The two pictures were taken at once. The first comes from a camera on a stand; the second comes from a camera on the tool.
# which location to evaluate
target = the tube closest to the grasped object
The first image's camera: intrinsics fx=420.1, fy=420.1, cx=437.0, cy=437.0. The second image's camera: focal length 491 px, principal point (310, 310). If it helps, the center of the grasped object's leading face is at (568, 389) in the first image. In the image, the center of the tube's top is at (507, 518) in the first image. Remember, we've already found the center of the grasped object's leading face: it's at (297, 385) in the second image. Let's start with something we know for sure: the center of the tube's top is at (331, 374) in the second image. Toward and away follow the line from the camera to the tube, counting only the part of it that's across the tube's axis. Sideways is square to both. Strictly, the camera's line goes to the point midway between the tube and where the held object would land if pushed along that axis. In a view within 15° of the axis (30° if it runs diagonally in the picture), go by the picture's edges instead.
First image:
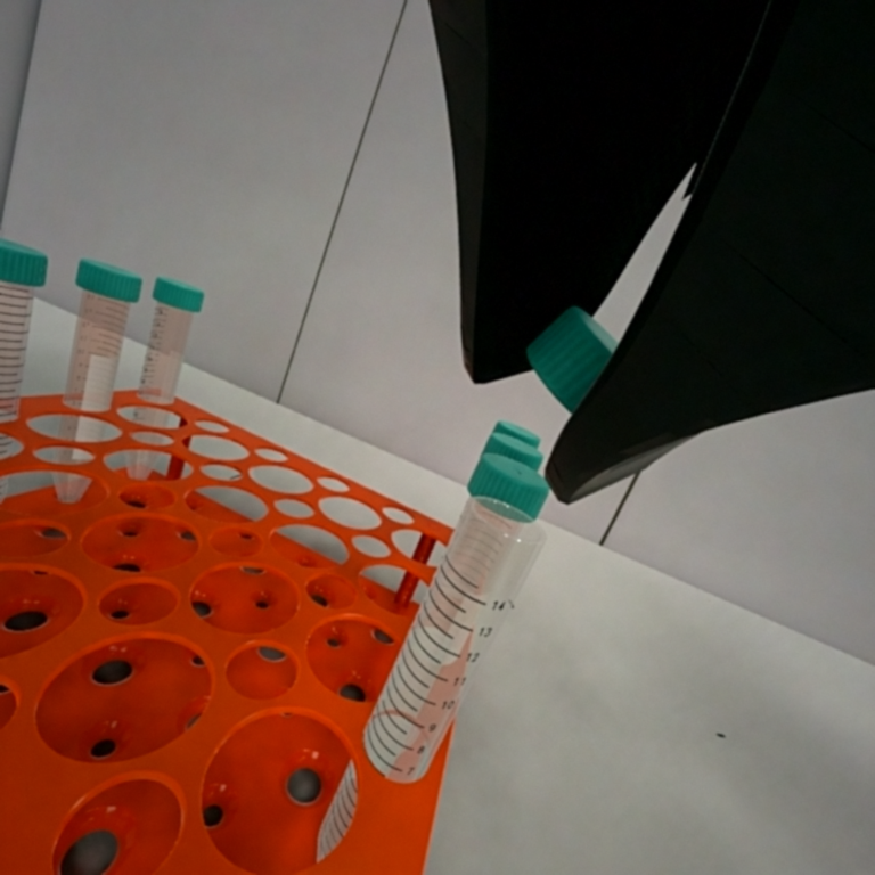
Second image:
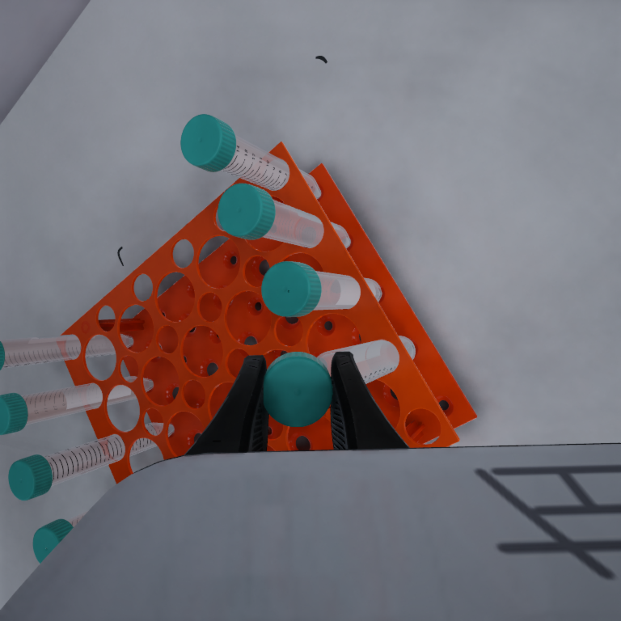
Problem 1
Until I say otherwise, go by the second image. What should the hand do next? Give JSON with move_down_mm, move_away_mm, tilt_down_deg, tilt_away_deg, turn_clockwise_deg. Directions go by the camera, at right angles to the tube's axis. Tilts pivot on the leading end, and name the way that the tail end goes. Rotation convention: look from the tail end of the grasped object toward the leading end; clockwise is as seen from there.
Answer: {"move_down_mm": 0.1, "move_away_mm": -0.1, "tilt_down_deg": -10, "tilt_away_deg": 25, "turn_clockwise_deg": 0}
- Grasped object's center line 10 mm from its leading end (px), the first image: (613, 350)
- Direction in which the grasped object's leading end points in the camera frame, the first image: [-0.62, 0.61, 0.50]
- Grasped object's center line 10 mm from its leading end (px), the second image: (297, 392)
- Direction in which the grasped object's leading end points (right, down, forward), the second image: [-0.02, -0.03, 1.00]
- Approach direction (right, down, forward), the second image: [0.43, -0.02, 0.90]
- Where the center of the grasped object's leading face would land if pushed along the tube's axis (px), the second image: (331, 373)
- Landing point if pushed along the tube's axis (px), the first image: (507, 518)
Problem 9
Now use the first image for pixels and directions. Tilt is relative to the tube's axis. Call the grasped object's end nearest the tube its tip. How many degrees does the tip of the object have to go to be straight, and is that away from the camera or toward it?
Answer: 13°, toward the camera
